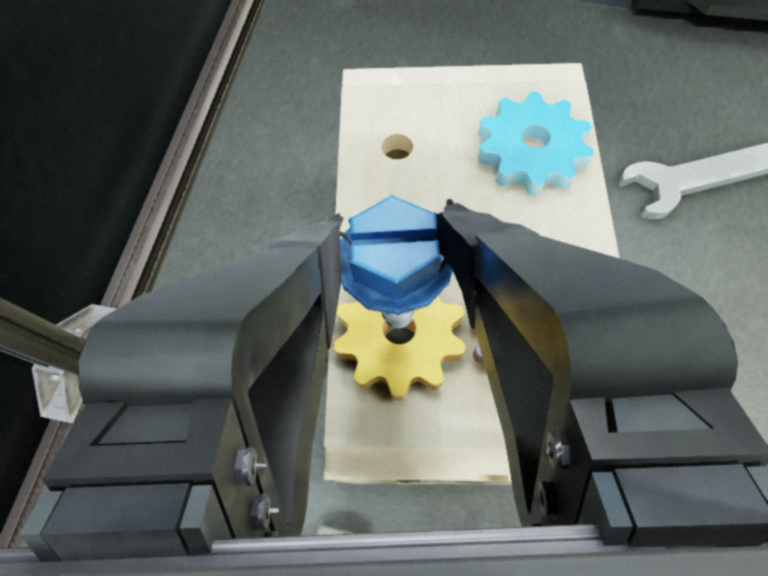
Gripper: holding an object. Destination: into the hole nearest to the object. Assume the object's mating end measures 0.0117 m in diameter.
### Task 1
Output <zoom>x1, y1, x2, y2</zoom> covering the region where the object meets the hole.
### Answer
<zoom>330, 270, 460, 400</zoom>
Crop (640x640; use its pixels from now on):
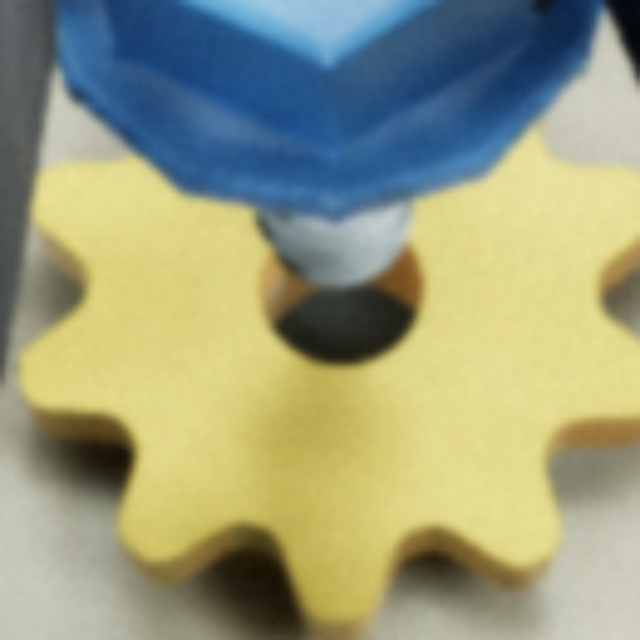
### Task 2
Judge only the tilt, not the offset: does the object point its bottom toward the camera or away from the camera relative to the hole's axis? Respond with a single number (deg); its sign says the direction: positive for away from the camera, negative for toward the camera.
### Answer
-0.7
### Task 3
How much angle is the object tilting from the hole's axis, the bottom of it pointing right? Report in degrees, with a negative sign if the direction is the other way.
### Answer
0.2
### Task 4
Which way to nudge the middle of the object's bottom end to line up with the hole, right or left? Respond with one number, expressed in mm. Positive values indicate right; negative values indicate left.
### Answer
0
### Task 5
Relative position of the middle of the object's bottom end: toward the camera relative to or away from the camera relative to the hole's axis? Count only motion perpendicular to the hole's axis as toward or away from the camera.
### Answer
Toward
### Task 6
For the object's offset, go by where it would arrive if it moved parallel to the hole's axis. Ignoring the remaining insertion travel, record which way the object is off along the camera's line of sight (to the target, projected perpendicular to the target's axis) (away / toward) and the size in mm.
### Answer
Toward, 2 mm
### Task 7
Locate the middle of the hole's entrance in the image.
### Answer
(341, 286)
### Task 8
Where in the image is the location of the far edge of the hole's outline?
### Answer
(338, 209)
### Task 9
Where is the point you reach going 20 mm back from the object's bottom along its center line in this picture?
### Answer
(334, 118)
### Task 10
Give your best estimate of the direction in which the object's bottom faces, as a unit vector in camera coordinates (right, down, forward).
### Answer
[0.04, 0.40, 0.92]
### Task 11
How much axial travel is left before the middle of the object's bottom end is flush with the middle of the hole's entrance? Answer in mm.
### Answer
20 mm
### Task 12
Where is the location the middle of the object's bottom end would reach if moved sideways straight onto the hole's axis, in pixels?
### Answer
(338, 201)
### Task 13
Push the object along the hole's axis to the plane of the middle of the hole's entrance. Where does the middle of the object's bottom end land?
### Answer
(342, 306)
